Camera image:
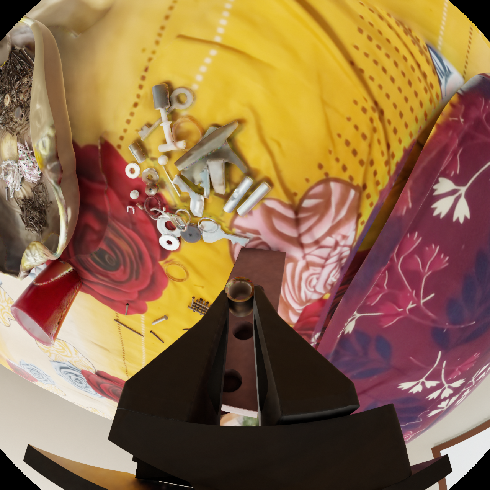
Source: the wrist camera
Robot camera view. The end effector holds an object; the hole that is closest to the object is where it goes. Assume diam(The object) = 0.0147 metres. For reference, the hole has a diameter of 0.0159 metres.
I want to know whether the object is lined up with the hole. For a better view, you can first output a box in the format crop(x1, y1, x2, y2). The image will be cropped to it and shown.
crop(180, 260, 300, 380)
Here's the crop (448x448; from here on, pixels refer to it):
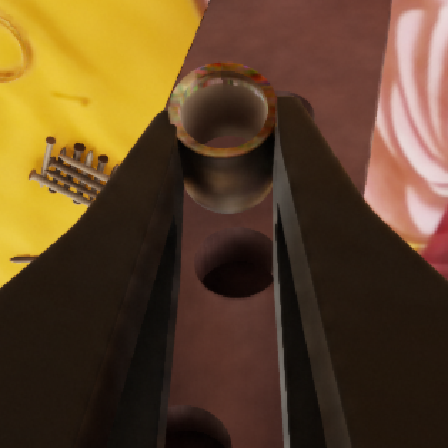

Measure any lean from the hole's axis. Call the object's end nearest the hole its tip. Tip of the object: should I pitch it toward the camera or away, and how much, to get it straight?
Toward, 15°

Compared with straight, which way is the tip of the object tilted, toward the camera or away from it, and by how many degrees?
Away from the camera, 15°

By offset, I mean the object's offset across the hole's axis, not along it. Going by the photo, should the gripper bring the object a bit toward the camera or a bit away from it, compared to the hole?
A bit away from the camera, 2.6 mm.

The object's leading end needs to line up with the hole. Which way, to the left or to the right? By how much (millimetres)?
right, 0.6 mm

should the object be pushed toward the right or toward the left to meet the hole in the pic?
toward the right

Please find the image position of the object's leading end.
(229, 169)

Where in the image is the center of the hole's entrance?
(237, 261)

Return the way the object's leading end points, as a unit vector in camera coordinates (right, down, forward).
[0.02, 0.64, 0.76]

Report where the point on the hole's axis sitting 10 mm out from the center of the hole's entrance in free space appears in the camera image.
(235, 230)

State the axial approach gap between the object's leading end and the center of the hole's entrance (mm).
30.2 mm

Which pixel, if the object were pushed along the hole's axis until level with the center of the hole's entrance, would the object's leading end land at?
(234, 273)
